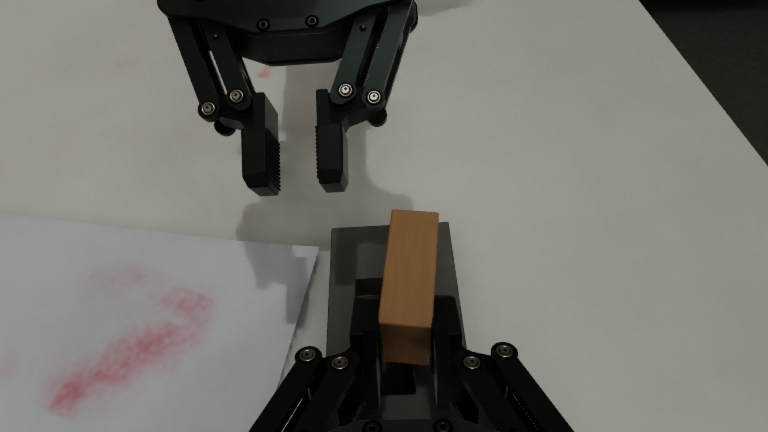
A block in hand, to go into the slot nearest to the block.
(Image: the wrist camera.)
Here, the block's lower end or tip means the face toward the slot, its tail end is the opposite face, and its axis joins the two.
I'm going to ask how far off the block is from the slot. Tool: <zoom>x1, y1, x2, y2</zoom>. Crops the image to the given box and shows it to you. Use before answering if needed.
<zoom>340, 210, 560, 430</zoom>
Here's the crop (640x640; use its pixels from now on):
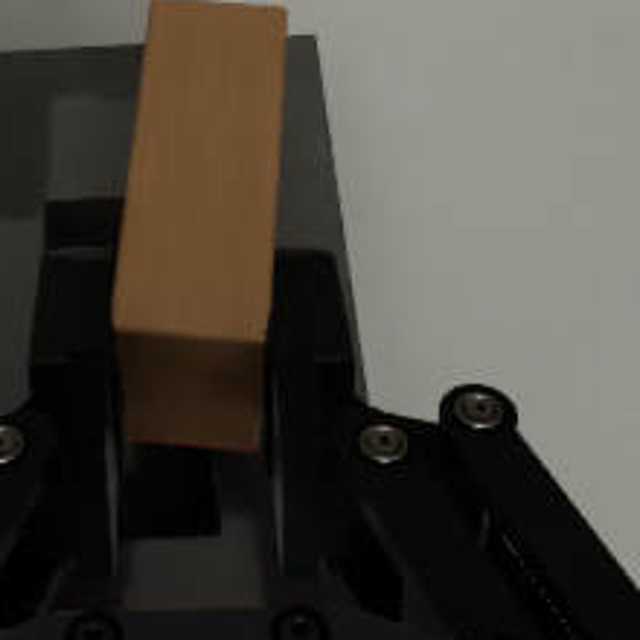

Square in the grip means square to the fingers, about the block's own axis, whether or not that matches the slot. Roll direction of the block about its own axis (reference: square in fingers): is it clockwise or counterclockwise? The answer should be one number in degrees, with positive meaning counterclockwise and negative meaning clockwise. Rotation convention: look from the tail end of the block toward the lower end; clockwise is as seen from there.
-6

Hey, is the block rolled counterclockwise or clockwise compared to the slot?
Clockwise

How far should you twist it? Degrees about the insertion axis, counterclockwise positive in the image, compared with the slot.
+8

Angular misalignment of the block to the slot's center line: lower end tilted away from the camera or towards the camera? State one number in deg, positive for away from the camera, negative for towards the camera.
+2

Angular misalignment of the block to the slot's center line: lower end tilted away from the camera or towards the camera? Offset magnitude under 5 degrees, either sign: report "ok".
ok

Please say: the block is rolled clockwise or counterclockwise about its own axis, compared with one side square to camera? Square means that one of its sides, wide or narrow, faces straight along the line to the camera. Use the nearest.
Clockwise

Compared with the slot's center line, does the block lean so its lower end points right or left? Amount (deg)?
Left, 1 degree

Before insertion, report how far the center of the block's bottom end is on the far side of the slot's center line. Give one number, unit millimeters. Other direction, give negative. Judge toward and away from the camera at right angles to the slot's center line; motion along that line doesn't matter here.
+3.0

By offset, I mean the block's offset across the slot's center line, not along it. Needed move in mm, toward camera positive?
3.0 mm

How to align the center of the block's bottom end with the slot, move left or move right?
Left

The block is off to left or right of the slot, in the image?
Right

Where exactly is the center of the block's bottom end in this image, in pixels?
(201, 279)

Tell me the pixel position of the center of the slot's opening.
(125, 354)

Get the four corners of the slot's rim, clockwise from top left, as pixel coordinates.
(43, 200), (197, 192), (222, 535), (40, 544)

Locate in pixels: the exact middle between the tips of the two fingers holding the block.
(187, 281)

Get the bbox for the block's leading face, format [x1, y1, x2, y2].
[116, 128, 276, 454]

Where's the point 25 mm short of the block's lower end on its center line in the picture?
(204, 175)

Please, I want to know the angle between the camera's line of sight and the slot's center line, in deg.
28 degrees

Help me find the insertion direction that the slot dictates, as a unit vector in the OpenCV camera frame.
[0.05, 0.64, 0.76]

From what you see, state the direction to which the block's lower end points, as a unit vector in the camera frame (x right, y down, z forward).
[0.03, 0.61, 0.79]

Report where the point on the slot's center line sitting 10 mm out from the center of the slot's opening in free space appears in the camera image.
(121, 317)

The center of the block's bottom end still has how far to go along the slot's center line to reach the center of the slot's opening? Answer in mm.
13.3 mm

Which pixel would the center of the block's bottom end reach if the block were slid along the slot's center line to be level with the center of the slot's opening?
(202, 329)

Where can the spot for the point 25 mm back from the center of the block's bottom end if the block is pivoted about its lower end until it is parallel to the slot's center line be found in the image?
(199, 168)

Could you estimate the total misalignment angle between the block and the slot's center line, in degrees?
3 degrees
